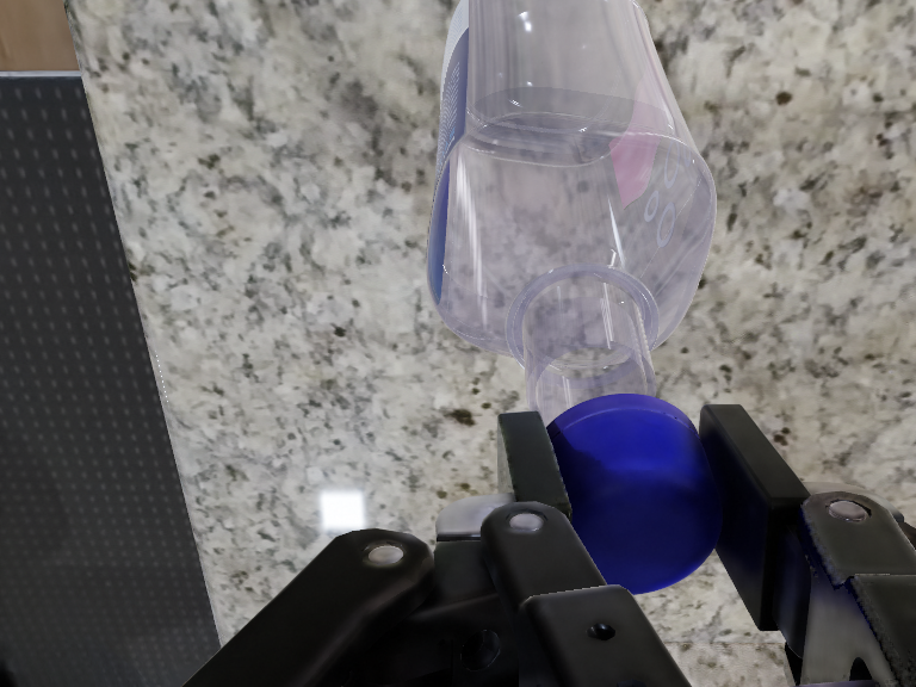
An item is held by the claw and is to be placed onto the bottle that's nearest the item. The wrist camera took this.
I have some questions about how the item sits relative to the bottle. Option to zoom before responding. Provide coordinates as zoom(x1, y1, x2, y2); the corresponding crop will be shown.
zoom(440, 270, 800, 630)
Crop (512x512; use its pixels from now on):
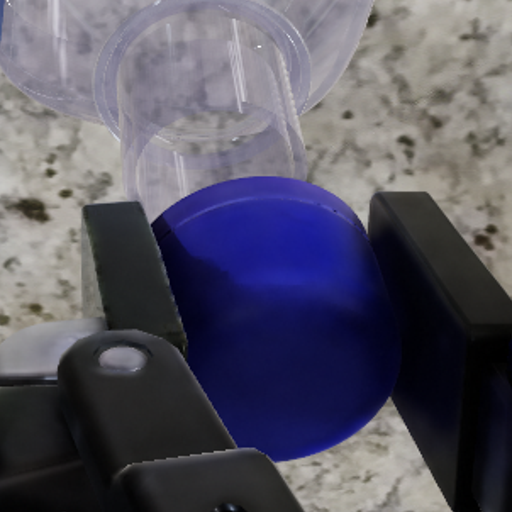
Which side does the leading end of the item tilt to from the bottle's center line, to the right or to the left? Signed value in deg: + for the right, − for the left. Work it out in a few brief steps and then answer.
Leading end at [247, 271]
20 mm back along its center line: [280, 389]
If it were straight, that would be at [267, 393]
The difference has a component of 13.4 px to the right
At about 8.93 px/mm, that's 13.4 / 8.93 = 1.5 mm
Its tail end leans asin(1.5 / 20) = 4° that way, so its leading end points to the left
Answer: -4
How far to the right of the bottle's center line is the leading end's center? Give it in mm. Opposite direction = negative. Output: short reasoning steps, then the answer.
Leading end at [247, 271], bottle at [214, 173]
Gap along the axis ≈ 19.6 mm
Pushed straight on, it lands at [231, 171]
Its miss has a component of 17.2 px to the right
Scale that way ≈ 7.4 px/mm
Offset = 17.2 / 7.4 = 2.3 mm
Answer: +2.3
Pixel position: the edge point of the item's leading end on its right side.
[369, 248]
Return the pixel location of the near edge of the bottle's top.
[203, 99]
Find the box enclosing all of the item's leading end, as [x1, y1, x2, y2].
[126, 174, 369, 358]
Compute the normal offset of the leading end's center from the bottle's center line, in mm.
2.3 mm
